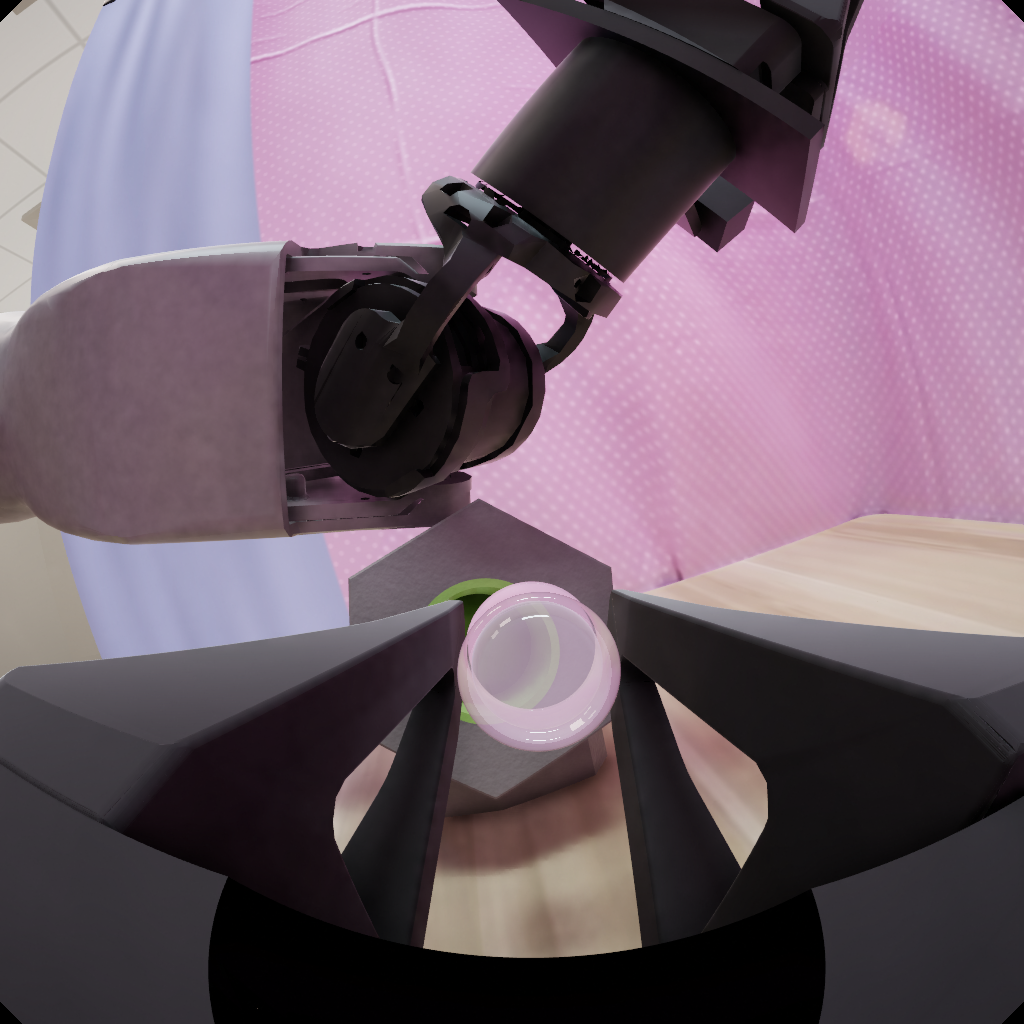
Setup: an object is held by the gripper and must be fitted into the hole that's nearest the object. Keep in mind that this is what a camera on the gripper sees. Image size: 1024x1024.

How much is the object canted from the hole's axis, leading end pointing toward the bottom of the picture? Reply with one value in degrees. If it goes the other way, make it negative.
-1
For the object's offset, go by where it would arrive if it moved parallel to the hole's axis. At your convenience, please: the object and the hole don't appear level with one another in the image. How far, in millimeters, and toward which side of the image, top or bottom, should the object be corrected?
Toward the bottom, 1.5 mm
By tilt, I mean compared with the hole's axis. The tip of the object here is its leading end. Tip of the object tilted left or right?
Right
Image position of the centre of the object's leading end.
x=531, y=646
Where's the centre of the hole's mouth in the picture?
x=486, y=652
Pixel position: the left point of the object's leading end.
x=466, y=646
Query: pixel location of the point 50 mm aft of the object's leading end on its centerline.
x=536, y=671
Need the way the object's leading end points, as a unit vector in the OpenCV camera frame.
[0.02, 0.20, 0.98]
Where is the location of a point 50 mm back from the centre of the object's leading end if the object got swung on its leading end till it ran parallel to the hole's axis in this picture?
x=584, y=663
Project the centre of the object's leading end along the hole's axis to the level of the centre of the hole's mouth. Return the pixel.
x=529, y=646
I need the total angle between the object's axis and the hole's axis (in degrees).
8 degrees
